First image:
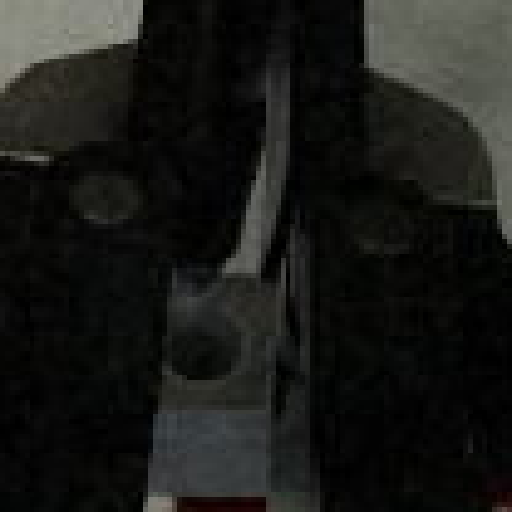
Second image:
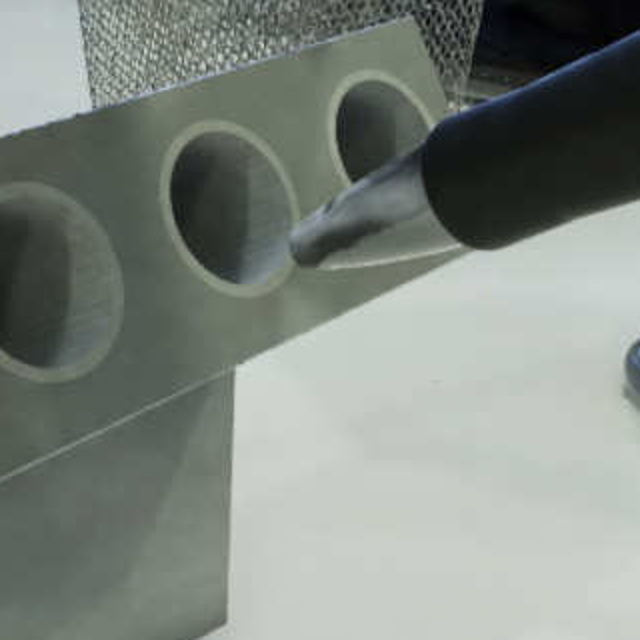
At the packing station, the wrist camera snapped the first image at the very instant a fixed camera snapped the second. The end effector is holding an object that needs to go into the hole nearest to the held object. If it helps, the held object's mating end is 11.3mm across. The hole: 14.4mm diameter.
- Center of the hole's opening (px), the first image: x=200, y=342
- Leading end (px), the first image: x=193, y=296
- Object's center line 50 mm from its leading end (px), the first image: x=223, y=111
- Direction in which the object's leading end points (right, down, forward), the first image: [-0.15, 0.60, 0.78]
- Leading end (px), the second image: x=306, y=247
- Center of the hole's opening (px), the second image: x=232, y=207
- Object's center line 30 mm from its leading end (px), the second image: x=576, y=144
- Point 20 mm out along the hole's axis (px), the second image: x=391, y=141
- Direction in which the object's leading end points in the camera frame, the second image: [-0.63, 0.26, 0.73]
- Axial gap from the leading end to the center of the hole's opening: 5 mm
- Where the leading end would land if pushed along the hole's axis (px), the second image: x=267, y=261
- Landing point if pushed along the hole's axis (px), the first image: x=191, y=311
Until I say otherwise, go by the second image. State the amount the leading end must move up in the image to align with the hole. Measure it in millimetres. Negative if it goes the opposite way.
6
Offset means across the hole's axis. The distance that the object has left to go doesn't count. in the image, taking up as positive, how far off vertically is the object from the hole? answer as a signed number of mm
-6 mm
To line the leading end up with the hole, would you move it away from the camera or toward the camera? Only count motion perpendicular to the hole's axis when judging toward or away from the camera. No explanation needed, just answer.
Toward
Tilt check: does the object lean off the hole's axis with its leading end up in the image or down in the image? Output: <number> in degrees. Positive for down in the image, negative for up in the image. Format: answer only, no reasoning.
1
